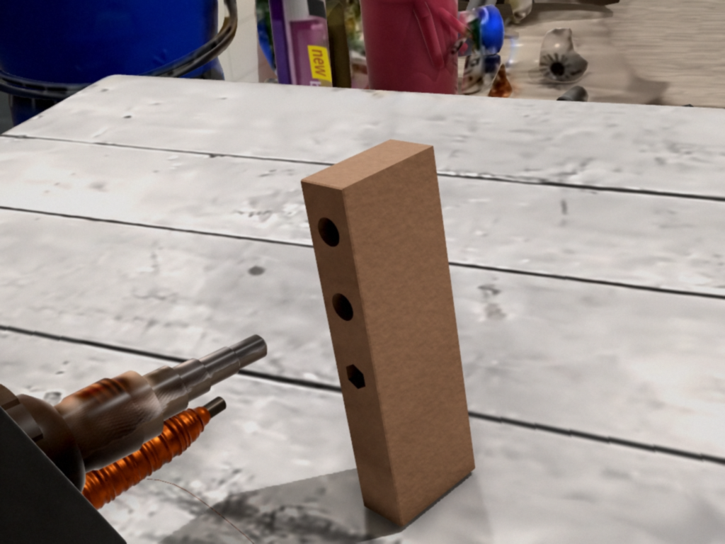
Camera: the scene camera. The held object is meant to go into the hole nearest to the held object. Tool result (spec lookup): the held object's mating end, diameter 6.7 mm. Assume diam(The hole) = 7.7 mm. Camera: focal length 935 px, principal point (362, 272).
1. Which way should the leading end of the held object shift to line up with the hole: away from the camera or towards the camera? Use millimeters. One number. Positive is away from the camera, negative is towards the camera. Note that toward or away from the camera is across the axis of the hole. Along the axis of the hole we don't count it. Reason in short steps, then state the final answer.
Leading end at (261, 344), hole at (342, 307)
Gap along the axis ≈ 26.1 mm
Pushed straight in, it lands at (342, 298)
Its miss has a component of 4.0 px towards the camera
Scale that way ≈ 2.21 px/mm
Offset = 4.0 / 2.21 = 1.8 mm
Final answer: +1.8
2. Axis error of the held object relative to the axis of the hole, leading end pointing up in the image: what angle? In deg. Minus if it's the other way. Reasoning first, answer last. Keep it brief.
Leading end at (261, 344)
50 mm back along its center line: (68, 440)
If it were straight, that would be at (69, 453)
The difference has a component of 12.3 px up in the image
At about 4.98 px/mm, that's 12.3 / 4.98 = 2.5 mm
Its rear end leans asin(2.5 / 50) = 3° that way, so its leading end points down in the image
Final answer: -3
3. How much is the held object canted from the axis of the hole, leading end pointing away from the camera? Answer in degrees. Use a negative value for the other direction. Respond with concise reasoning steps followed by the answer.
If it were straight, the held object would be seen about 62° from end-on
It's seen about 58° from end-on
Its rear end leans 62 - 58 = 4° towards the camera, so its leading end points away from the camera
Final answer: +4
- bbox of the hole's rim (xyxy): [332, 293, 353, 320]
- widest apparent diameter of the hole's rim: 30 px
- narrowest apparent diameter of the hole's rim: 17 px
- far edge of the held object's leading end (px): (255, 348)
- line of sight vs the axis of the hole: 57°
